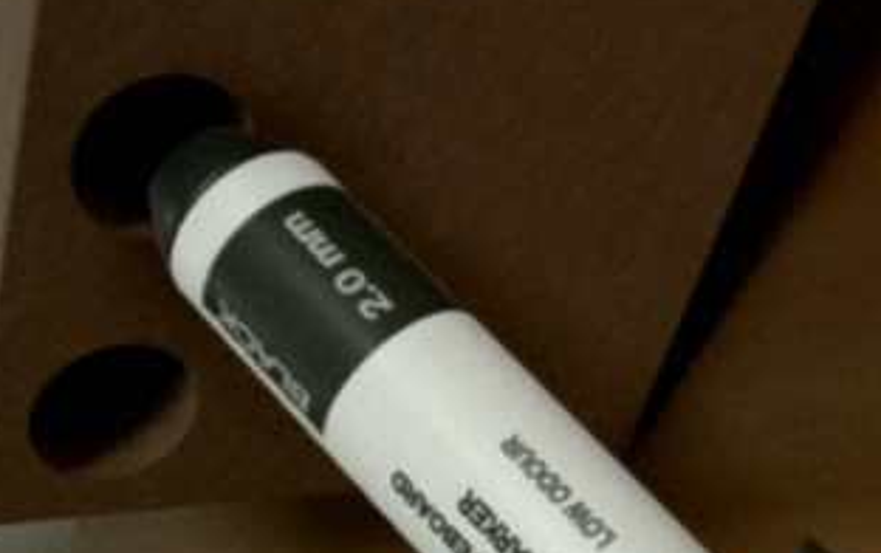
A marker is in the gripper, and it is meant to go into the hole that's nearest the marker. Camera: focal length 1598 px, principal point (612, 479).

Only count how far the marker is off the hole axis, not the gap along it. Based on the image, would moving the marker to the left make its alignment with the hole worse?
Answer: No
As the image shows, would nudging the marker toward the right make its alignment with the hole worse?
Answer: Yes
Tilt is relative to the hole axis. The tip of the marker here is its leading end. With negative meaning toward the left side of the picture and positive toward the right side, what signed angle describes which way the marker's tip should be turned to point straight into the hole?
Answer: +8°
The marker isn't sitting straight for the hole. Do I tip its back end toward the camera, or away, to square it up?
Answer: Toward
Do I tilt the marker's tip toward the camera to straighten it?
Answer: No.
